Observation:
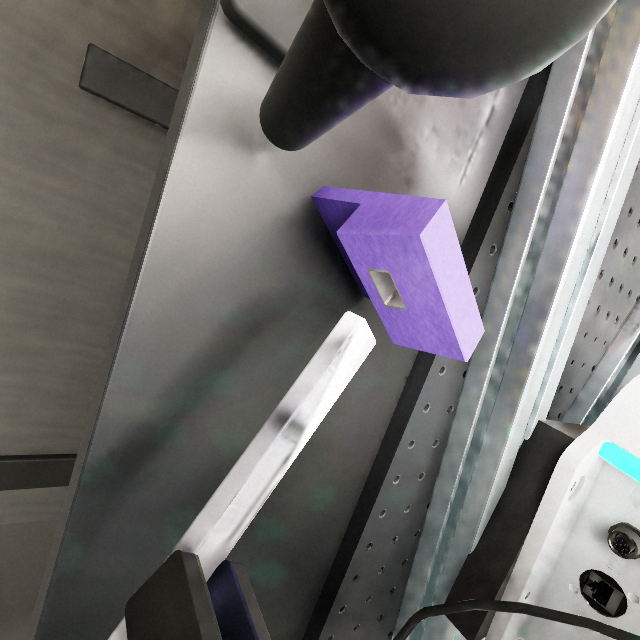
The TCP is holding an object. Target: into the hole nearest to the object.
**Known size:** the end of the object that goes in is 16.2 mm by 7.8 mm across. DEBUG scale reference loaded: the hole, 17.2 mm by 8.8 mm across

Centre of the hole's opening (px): [387, 289]
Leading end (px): [363, 324]
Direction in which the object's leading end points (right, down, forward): [0.59, -0.79, 0.19]
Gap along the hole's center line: 16 mm
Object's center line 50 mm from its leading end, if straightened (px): [272, 449]
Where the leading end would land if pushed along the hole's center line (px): [388, 290]

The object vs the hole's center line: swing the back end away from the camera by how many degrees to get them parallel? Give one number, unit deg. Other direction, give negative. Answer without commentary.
-12

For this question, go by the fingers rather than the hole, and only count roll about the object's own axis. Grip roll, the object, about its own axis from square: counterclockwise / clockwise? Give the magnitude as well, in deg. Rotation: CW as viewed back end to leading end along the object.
Clockwise, 10°

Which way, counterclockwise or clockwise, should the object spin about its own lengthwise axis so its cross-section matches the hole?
Counterclockwise
